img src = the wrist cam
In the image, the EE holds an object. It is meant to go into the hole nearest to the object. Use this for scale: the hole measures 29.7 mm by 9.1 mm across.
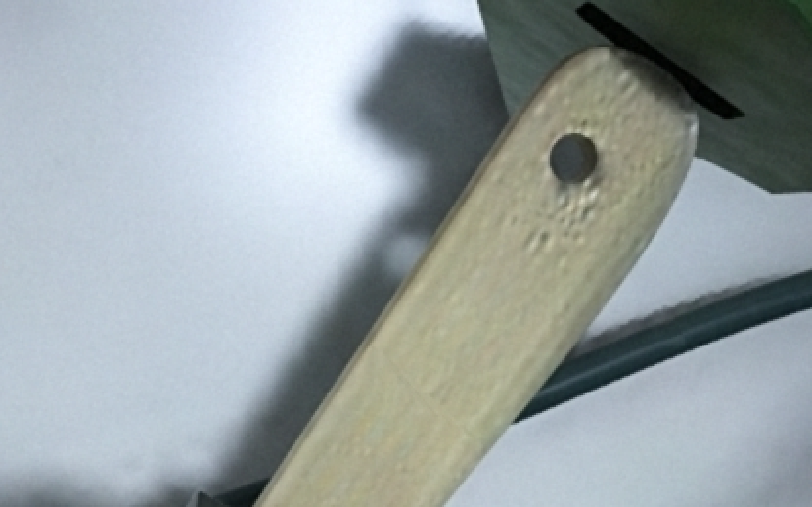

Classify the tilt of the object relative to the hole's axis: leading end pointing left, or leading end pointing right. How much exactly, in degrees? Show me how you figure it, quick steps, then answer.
Leading end at [655, 68]
50 mm back along its center line: [461, 348]
If it were straight, that would be at [460, 347]
The difference has a component of 1.3 px right
At about 6.5 px/mm, that's 1.3 / 6.5 = 0.2 mm
Its rear end leans asin(0.2 / 50) = 0° that way
Answer: 0 deg
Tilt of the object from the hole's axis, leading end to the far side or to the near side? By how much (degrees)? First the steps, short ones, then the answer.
If it were straight, the object would be seen about 73° from end-on
It's seen about 72° from end-on
Its rear end leans 73 - 72 = 1° to the near side, so its leading end points to the far side
Answer: far side, 1 deg
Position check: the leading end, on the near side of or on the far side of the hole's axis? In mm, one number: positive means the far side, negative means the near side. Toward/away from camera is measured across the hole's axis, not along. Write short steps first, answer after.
Leading end at [655, 68], hole at [657, 63]
Gap along the axis ≈ 2.2 mm
Pushed straight in, it lands at [664, 56]
Its miss has a component of 10.0 px to the near side
Scale that way ≈ 2.25 px/mm
Offset = 10.0 / 2.25 = 4.4 mm
Answer: -4.4
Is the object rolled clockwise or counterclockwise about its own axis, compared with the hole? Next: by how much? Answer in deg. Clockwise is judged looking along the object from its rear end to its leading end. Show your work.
Across its leading end, its midline runs from [617, 39] to [693, 97]
Matched to the hole, that would run from [616, 40] to [695, 96]
So it's rolled about 5° clockwise
Answer: clockwise, 5 deg
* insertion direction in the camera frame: [0.55, -0.82, -0.14]
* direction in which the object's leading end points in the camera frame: [0.55, -0.82, -0.13]
